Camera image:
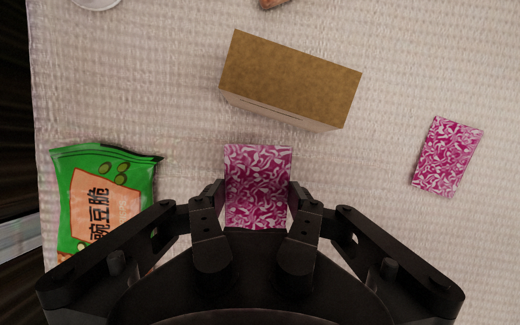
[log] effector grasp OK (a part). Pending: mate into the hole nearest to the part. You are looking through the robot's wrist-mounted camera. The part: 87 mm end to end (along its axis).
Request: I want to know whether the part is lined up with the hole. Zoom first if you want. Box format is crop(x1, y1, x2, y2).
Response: crop(170, 60, 370, 260)
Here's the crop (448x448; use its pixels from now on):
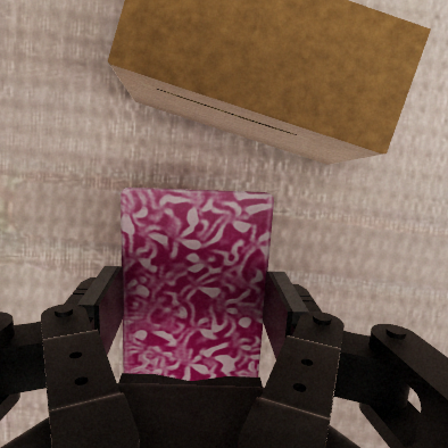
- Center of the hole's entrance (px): (226, 112)
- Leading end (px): (197, 189)
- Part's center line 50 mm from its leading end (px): (193, 312)
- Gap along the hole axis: 32.4 mm
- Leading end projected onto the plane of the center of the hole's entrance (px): (224, 103)
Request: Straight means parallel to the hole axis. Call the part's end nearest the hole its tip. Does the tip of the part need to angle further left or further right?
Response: Further right
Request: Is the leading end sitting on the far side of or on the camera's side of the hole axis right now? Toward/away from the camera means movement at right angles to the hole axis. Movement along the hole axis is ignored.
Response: Camera's side
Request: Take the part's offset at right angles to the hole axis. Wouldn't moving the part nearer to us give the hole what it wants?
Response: No
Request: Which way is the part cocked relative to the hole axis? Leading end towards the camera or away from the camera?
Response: Towards
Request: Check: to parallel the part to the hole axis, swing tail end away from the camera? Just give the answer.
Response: No
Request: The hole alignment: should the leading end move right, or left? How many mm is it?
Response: Right, 1.8 mm
